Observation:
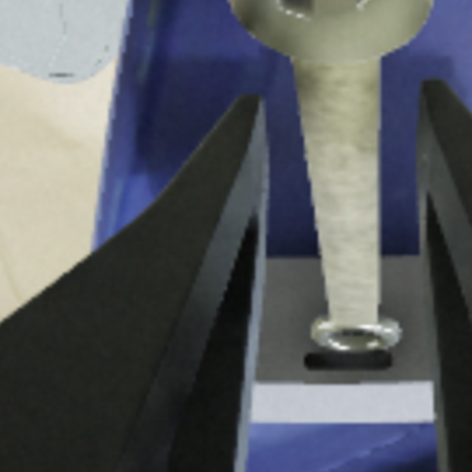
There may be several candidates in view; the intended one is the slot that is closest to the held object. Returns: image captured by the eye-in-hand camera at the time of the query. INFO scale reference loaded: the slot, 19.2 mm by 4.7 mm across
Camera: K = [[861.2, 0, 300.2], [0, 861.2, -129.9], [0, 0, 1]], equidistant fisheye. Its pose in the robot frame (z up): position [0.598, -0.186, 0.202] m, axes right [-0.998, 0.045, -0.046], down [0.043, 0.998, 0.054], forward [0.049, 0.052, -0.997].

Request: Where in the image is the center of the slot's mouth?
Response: (348, 360)

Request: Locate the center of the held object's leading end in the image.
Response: (356, 346)

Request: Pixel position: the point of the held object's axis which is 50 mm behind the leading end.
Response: (349, 248)

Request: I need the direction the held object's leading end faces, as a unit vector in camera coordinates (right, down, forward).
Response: [0.08, 0.78, 0.62]

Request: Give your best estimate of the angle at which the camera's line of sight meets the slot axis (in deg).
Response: 28 degrees

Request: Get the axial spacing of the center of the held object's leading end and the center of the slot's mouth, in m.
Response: 0.0024 m

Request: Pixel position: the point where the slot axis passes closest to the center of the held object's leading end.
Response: (348, 355)

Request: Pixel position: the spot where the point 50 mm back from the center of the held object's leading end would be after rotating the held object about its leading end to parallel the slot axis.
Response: (352, 207)

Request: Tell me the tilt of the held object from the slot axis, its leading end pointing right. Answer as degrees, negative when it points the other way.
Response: 1

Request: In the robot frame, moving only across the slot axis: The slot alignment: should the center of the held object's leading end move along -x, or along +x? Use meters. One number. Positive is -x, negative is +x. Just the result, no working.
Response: -0.0018

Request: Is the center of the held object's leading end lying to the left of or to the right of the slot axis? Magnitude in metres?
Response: right, 0.0018 m

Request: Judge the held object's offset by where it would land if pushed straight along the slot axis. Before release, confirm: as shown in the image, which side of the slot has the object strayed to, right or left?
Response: Right

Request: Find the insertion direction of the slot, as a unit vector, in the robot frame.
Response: [0.00, 0.90, -0.44]

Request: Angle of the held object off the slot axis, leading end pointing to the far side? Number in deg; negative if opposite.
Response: 10

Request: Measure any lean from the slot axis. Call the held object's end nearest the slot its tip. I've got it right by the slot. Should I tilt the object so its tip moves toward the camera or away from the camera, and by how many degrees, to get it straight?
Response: Tip toward the camera, 10°

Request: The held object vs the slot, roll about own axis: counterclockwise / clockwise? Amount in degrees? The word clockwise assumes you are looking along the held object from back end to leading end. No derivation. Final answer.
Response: clockwise, 2 degrees

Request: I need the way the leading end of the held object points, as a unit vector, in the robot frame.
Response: [-0.01, 0.81, -0.58]

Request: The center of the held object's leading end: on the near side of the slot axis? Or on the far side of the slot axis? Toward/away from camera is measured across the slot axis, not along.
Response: far side

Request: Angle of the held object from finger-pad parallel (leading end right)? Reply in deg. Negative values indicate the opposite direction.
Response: 2

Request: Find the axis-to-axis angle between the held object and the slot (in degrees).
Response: 10 degrees

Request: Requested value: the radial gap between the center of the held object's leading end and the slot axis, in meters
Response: 0.0028 m
